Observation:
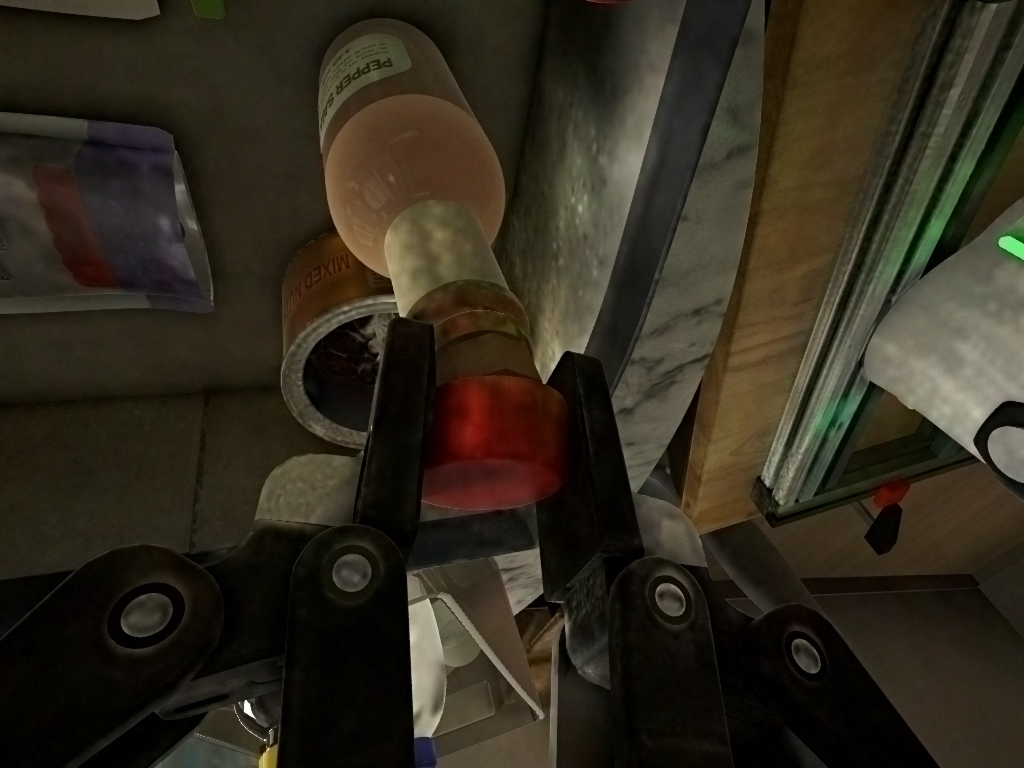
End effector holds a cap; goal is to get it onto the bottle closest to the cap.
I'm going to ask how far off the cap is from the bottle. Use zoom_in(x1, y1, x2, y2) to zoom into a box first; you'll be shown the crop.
zoom_in(300, 240, 610, 550)
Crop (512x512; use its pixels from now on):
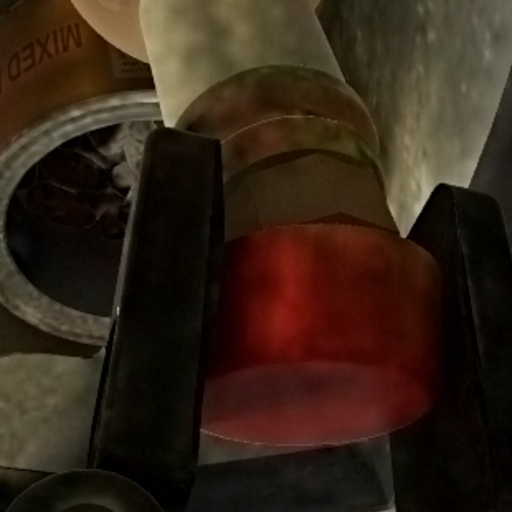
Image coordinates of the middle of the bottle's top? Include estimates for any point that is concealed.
[320, 283]
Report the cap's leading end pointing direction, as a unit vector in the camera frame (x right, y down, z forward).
[-0.03, -0.85, 0.52]
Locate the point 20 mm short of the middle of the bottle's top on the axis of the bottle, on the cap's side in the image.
[371, 432]
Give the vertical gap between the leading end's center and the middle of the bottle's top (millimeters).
5.1
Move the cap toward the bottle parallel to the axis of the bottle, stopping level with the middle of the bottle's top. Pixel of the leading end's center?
[301, 250]
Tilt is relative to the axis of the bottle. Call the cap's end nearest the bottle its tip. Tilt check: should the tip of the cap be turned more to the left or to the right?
left
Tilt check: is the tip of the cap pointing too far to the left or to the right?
right
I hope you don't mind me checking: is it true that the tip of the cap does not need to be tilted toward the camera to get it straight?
Yes
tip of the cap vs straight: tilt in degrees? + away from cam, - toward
-11°
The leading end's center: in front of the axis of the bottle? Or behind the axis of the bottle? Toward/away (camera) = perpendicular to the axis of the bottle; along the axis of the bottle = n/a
in front
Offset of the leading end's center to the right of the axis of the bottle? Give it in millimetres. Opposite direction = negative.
-0.8
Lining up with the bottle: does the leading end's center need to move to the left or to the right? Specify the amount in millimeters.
0.8 mm right
